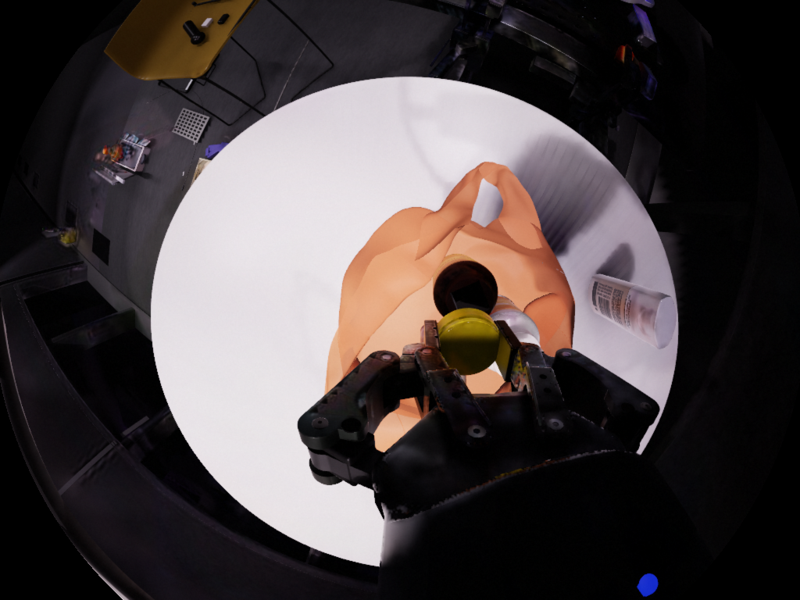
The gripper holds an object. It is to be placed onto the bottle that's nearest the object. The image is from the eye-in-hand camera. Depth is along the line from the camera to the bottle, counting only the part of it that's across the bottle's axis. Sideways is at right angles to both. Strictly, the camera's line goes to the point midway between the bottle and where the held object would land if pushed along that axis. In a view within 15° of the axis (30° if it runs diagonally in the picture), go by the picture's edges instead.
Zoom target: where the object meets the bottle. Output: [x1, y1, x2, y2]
[390, 240, 560, 410]
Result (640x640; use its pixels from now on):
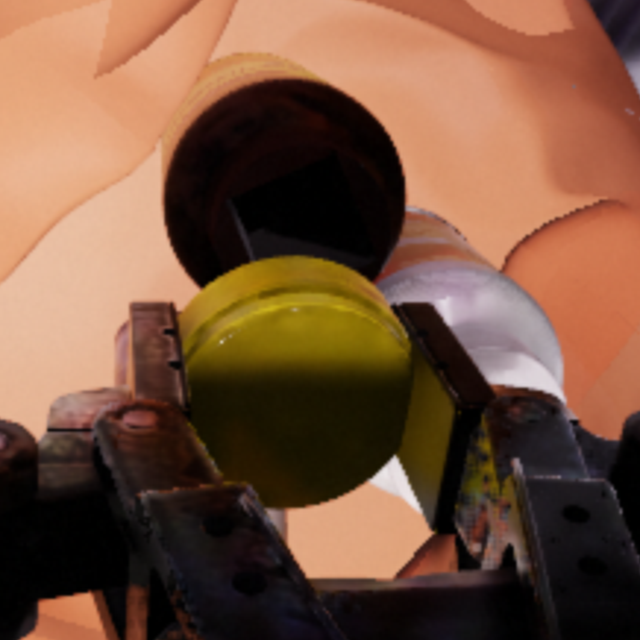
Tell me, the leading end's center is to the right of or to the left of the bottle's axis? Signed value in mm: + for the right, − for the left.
-11.9
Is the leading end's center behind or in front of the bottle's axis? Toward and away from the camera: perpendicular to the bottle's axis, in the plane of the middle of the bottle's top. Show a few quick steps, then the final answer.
Leading end at (283, 365), bottle at (303, 233)
Gap along the axis ≈ 18.5 mm
Pushed straight on, it lands at (271, 329)
Its miss has a component of 75.0 px away from the viewer
Scale that way ≈ 5.36 px/mm
Offset = 75.0 / 5.36 = 14.0 mm
Final answer: behind
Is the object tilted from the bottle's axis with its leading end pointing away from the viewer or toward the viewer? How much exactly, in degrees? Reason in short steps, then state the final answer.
If it were straight, the object would be seen about 22° from end-on
It's seen about 34° from end-on
Its tail end leans 34 - 22 = 12° away from the viewer, so its leading end points toward the viewer
Final answer: 12° toward
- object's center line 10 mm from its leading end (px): (292, 400)
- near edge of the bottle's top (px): (269, 151)
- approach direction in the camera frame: [0.11, -0.23, 0.97]
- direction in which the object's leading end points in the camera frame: [0.05, -0.43, 0.90]
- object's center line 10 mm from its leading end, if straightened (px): (290, 388)
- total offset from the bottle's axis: 18.4 mm
